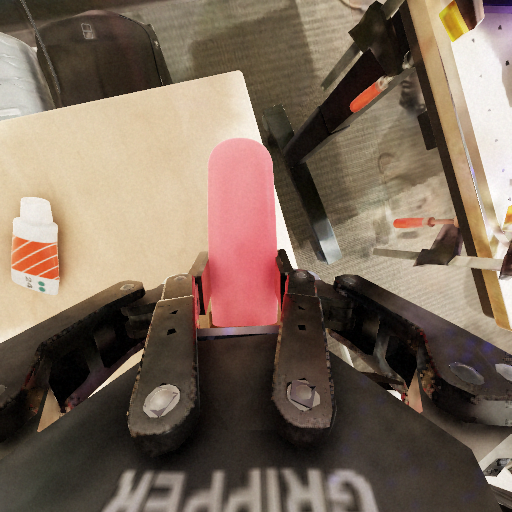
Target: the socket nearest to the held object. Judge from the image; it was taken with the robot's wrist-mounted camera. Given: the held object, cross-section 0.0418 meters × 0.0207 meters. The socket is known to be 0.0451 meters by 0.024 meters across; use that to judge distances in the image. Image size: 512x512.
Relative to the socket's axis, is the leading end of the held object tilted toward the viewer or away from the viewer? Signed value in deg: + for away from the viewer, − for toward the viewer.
-1

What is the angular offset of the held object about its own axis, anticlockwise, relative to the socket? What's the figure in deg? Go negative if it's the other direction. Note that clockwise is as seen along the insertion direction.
-8

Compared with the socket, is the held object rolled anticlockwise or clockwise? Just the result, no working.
clockwise

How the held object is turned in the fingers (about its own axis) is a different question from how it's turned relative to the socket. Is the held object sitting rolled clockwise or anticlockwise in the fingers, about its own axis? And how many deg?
0 deg
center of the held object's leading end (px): [245, 316]
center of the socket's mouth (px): [241, 316]
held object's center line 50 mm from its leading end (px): [243, 244]
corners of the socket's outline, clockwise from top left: [208, 309], [270, 303], [278, 323], [207, 332]
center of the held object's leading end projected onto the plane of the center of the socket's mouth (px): [245, 318]
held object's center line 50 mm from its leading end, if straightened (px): [243, 245]
